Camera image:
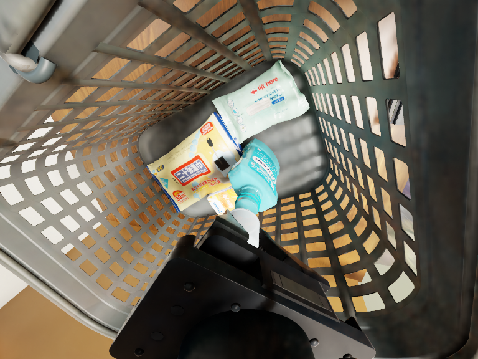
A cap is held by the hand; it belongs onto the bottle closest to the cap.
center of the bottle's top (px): (245, 209)
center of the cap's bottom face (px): (241, 220)
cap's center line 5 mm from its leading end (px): (241, 223)
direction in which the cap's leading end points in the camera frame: [0.10, -0.49, 0.86]
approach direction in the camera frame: [0.23, -0.48, 0.85]
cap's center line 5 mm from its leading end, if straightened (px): (240, 223)
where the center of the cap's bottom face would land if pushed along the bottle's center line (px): (246, 205)
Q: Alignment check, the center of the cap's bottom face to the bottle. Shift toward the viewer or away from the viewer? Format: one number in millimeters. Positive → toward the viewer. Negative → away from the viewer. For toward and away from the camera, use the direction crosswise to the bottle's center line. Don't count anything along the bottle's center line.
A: -5.7
